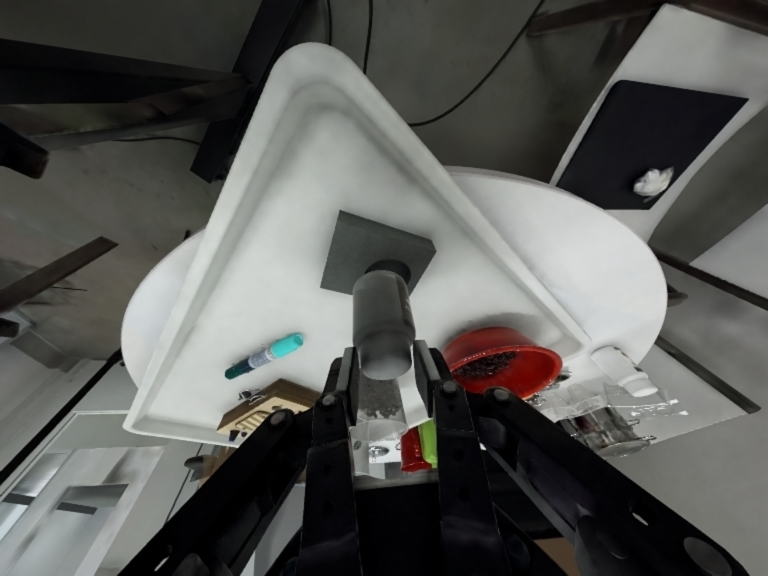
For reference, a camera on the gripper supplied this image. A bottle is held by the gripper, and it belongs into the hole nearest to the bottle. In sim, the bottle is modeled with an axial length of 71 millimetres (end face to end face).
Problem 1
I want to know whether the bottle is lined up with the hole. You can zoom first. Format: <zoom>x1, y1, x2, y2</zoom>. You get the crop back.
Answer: <zoom>260, 190, 500, 430</zoom>
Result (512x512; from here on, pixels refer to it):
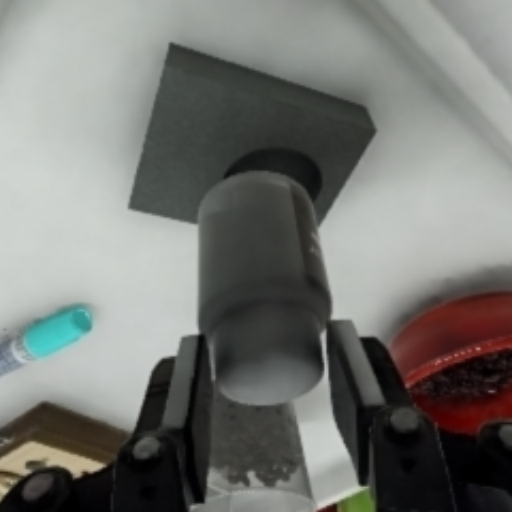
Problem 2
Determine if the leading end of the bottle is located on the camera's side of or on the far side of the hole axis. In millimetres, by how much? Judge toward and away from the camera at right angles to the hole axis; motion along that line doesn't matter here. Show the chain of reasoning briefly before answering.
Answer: Leading end at (255, 211), hole at (271, 187)
Gap along the axis ≈ 27.8 mm
Pushed straight in, it lands at (252, 169)
Its miss has a component of 19.6 px towards the camera
Scale that way ≈ 1.81 px/mm
Offset = 19.6 / 1.81 = 10.8 mm
Answer: 10.8 mm to the camera's side
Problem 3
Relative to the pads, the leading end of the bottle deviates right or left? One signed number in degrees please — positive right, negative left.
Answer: 0
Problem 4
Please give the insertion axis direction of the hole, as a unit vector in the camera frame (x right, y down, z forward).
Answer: [-0.06, -0.65, 0.75]
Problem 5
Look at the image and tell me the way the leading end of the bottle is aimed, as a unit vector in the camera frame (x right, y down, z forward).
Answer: [-0.08, -0.65, 0.75]
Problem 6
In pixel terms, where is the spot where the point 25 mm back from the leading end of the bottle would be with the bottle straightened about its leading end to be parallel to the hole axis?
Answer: (258, 258)
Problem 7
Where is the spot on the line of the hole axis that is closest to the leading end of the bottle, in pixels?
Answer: (277, 229)
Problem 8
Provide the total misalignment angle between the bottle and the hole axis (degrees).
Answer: 1
